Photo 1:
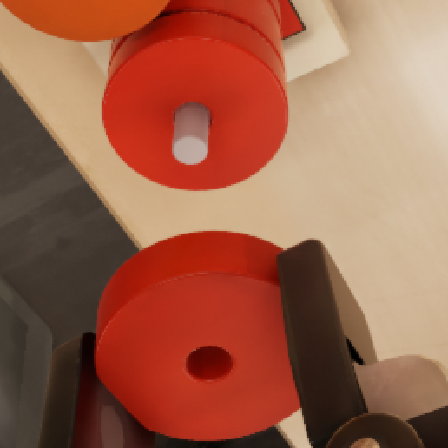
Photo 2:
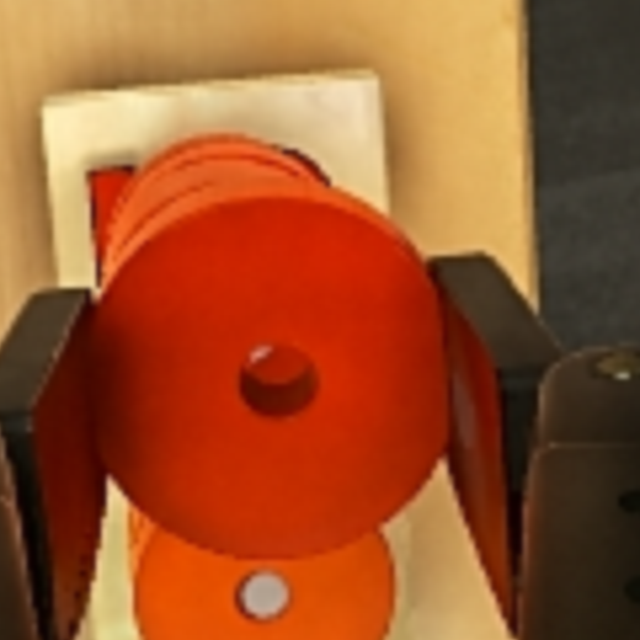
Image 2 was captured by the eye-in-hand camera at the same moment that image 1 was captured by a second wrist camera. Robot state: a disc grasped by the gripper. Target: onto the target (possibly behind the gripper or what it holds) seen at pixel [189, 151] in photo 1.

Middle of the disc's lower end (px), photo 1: (210, 317)
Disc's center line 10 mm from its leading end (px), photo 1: (212, 361)
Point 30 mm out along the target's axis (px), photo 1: (182, 258)
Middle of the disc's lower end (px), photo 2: (269, 349)
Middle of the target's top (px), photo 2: (250, 336)
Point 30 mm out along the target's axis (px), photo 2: (272, 420)
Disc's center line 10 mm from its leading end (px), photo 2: (271, 382)
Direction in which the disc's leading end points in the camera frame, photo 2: [-0.01, -0.16, 0.99]
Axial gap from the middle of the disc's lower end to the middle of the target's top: 35 mm
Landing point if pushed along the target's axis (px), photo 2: (243, 264)
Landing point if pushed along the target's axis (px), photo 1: (214, 186)

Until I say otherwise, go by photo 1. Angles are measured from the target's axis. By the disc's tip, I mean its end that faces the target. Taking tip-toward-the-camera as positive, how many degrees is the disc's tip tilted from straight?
-3 degrees

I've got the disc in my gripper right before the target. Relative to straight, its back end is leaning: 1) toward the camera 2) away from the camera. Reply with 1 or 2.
1

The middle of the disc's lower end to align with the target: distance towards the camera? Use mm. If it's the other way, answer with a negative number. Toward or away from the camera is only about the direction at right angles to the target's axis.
+8

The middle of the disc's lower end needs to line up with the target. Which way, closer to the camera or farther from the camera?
Closer

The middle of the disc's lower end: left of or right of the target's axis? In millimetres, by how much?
5 mm right

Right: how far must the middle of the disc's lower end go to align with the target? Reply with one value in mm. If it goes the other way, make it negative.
-5

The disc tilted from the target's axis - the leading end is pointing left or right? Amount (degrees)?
3 degrees left

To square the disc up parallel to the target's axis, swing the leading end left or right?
Right
